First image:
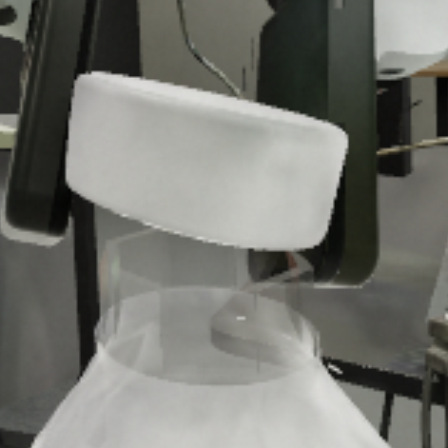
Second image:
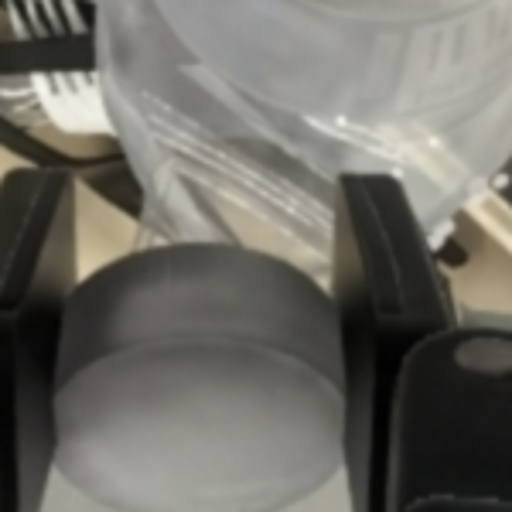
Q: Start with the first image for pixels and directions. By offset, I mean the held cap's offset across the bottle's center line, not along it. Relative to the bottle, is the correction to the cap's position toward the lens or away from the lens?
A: Away from the lens
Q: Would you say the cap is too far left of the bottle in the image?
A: Yes
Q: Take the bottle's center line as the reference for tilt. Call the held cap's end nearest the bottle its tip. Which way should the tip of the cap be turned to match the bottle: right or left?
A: Right
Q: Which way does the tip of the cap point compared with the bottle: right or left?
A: Left
